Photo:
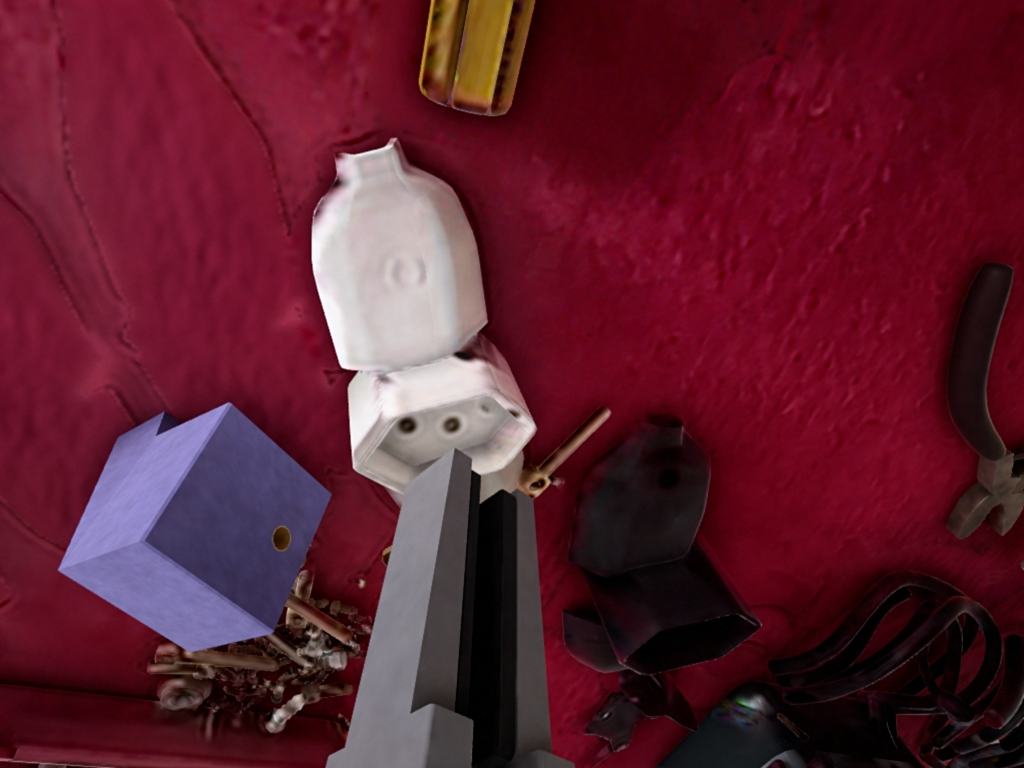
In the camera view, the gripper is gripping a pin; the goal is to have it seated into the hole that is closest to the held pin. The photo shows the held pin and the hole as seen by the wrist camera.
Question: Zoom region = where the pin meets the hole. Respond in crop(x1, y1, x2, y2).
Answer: crop(210, 460, 420, 670)
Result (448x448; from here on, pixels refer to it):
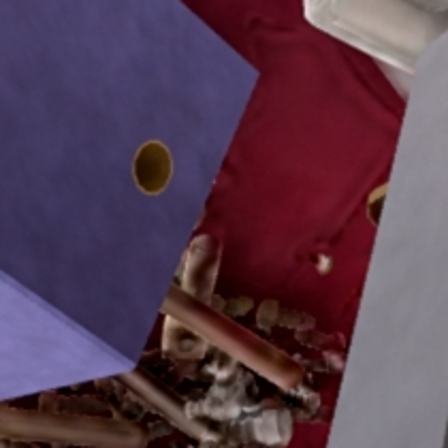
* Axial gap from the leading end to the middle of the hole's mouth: 19 mm
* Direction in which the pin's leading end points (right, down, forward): [-0.75, 0.49, 0.43]
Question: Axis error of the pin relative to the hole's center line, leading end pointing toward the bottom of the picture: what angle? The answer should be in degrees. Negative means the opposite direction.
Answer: 10.9
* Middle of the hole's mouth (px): (153, 167)
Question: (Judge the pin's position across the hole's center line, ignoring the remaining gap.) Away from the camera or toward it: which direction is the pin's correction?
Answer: Toward the camera.
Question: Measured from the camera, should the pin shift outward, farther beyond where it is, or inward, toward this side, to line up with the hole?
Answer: Inward
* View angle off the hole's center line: 42.6°
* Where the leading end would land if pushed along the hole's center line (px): (224, 253)
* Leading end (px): (375, 212)
